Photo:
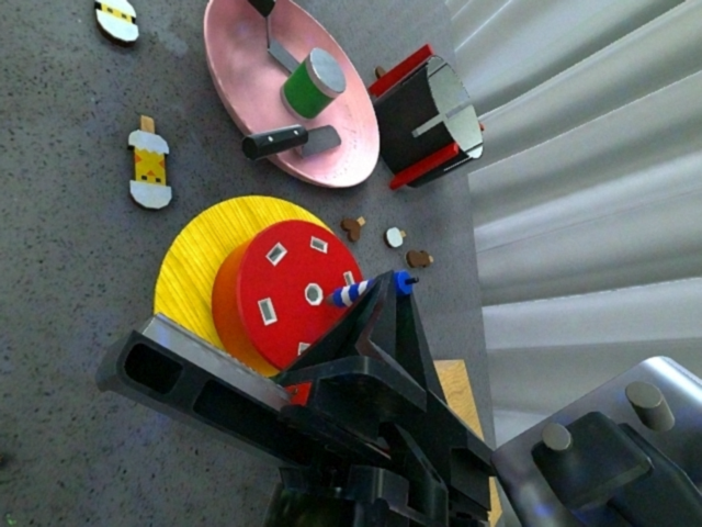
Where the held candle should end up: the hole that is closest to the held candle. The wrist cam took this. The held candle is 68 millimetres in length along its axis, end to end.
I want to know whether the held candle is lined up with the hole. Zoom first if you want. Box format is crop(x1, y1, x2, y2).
crop(270, 240, 380, 350)
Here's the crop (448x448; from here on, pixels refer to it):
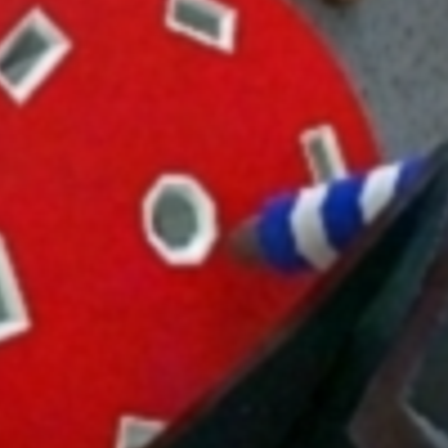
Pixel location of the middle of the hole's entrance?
(181, 219)
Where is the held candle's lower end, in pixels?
(238, 248)
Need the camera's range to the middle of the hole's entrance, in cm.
20.8 cm
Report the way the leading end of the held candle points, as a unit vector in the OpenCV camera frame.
[-0.70, 0.24, 0.68]
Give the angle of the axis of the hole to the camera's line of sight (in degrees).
39°
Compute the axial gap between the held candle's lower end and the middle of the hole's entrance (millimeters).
9 mm
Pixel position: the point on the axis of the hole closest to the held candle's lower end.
(215, 209)
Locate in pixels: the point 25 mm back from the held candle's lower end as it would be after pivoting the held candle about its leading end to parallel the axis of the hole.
(350, 219)
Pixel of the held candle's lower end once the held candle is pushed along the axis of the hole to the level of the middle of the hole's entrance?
(204, 257)
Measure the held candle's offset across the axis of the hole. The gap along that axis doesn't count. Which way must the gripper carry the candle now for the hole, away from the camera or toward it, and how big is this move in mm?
Toward the camera, 3 mm.
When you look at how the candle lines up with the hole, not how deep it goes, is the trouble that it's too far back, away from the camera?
Yes
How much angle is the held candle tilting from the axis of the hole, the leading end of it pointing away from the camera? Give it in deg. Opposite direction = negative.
0
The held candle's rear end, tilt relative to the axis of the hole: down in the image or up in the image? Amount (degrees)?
0°
